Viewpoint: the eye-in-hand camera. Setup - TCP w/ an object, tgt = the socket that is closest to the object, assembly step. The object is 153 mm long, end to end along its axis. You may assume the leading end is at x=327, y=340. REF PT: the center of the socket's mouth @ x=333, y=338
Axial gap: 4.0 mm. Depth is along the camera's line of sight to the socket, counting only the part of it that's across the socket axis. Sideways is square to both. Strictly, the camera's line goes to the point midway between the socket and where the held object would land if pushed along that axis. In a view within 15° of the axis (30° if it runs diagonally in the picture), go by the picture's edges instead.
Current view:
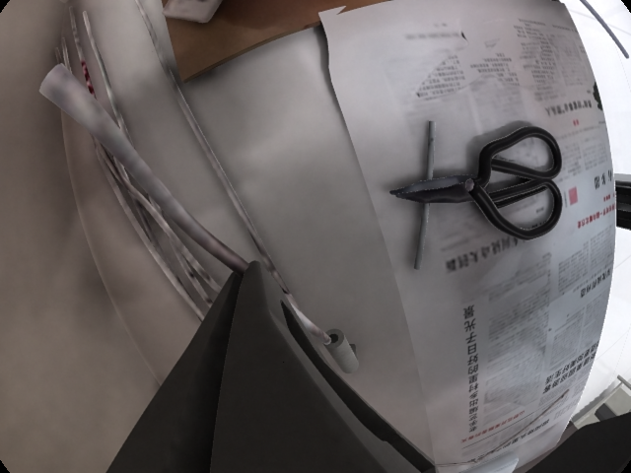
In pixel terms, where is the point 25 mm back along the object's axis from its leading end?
x=310, y=328
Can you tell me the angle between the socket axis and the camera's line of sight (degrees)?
31
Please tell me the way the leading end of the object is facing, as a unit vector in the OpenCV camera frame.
[0.35, 0.56, 0.75]
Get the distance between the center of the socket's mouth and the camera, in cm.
15.4 cm
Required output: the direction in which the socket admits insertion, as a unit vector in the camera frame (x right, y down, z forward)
[0.31, 0.73, 0.62]
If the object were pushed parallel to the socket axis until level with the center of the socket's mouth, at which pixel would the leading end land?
x=329, y=343
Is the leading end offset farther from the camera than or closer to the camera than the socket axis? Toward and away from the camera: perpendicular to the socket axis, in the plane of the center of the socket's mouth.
closer
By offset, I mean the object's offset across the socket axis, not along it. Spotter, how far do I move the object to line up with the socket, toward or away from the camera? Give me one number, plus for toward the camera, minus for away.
-1.6 mm
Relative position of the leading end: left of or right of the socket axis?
left
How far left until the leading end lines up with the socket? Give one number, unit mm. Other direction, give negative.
-3.5
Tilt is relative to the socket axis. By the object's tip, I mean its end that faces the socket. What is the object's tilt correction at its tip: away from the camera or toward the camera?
The tip needs 10° toward the camera.
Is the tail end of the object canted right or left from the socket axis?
left
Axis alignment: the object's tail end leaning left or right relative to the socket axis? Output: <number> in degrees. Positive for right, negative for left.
-8
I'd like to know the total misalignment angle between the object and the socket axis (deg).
12
